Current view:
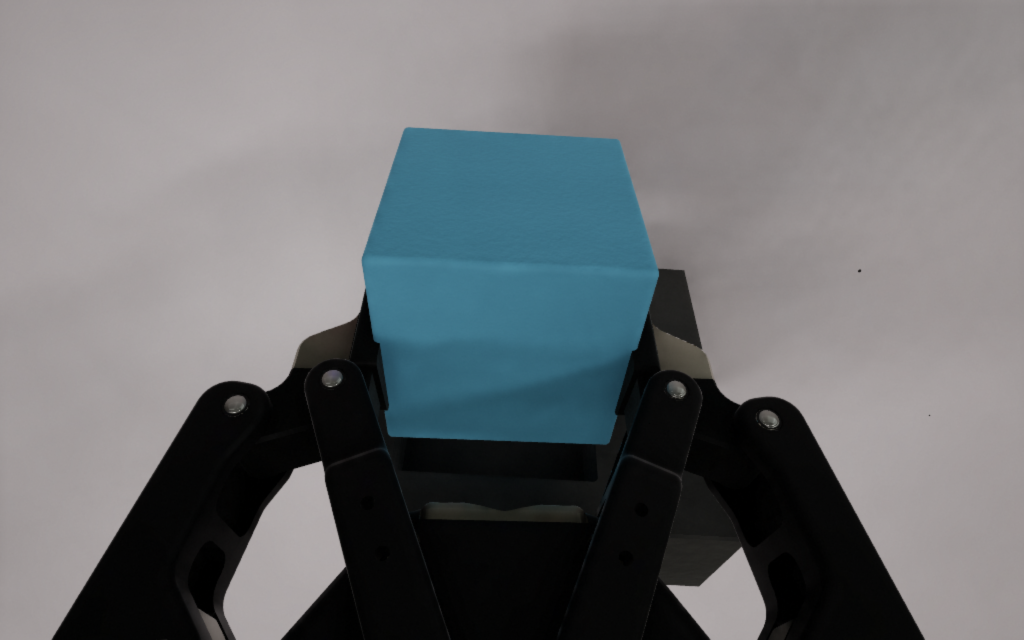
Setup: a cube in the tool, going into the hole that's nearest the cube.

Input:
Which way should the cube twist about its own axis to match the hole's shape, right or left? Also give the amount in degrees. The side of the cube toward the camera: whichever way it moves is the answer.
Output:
Left, 1°
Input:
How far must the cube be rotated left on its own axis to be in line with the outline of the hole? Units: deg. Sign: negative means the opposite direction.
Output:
1
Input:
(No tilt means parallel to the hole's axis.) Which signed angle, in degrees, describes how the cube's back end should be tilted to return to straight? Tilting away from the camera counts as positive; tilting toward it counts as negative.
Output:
-7°
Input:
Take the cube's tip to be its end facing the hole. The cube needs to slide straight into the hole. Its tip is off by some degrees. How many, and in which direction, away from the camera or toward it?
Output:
7 degrees, toward the camera.
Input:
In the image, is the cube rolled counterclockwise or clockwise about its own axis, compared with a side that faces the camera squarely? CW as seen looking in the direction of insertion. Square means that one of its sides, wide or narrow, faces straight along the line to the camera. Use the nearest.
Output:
Counterclockwise
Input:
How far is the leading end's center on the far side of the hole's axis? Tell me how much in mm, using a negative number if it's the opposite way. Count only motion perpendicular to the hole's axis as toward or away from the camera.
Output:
-4
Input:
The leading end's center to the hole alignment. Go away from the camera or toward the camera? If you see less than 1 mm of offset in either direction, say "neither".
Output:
Away
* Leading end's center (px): [501, 360]
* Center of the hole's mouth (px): [499, 387]
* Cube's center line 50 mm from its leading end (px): [510, 223]
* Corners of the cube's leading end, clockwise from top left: [416, 292], [588, 300], [609, 447], [387, 438]
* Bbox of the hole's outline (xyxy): [389, 310, 598, 482]
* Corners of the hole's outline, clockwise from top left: [418, 310], [587, 321], [598, 482], [389, 469]
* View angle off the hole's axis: 34°
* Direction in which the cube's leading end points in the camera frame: [-0.06, 0.73, 0.68]
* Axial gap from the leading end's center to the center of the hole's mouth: 20 mm
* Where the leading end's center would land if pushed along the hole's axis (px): [498, 396]
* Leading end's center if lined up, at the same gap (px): [502, 351]
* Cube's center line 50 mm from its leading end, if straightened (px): [510, 238]
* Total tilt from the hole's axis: 7°
